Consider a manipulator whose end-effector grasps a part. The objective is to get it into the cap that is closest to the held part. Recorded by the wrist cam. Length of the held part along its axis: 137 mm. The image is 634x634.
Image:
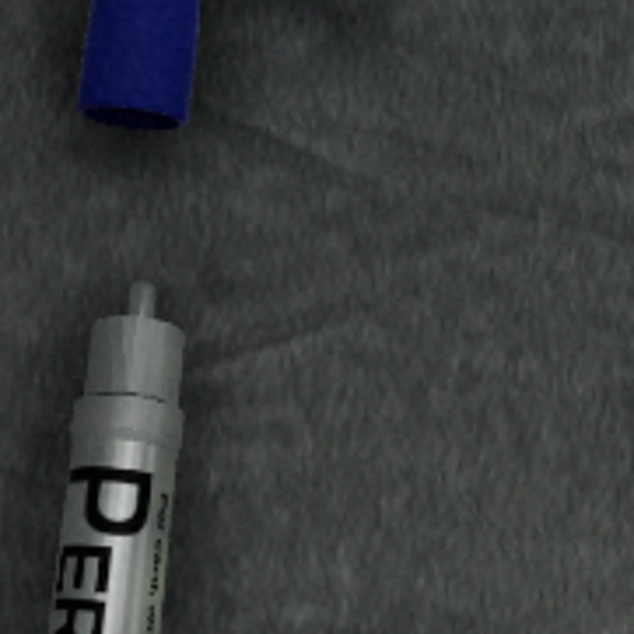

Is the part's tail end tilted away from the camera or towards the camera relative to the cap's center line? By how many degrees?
16° towards
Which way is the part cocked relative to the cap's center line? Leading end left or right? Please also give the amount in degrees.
0°
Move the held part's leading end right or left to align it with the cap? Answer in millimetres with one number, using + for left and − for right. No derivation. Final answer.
4.7
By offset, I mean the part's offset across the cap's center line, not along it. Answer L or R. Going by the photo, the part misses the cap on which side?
R
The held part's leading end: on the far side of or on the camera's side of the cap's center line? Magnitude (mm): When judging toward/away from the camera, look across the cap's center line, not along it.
Unclear from this view: probably between 4.0 mm to the camera's side and 7.0 mm to the far side. A closer look or another angle would help.
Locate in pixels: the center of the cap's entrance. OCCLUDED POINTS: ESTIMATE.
(131, 118)
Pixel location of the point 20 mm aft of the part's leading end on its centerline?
(129, 414)
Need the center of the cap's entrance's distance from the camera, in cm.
19.1 cm
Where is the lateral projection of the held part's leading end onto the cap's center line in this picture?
(111, 277)
